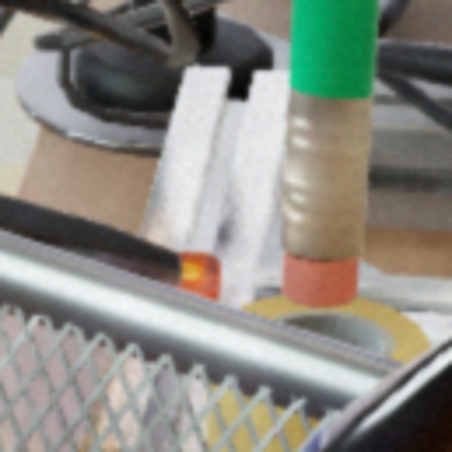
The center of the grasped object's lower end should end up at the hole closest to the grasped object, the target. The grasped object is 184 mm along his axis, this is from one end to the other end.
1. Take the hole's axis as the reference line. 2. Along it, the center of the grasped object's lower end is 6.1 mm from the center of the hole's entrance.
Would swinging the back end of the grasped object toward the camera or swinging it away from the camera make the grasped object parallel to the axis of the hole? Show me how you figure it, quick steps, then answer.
If it were straight, the grasped object would be seen about 62° from end-on
It's seen about 67° from end-on
Its back end leans 67 - 62 = 5° away from the camera, so its lower end points toward the camera
Answer: Toward
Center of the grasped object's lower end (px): [318, 299]
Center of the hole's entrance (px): [317, 345]
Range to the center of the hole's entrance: 35.6 cm
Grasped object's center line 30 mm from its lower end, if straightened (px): [324, 56]
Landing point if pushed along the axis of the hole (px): [317, 346]
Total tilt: 5 degrees
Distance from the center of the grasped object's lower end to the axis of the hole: 0.2 mm
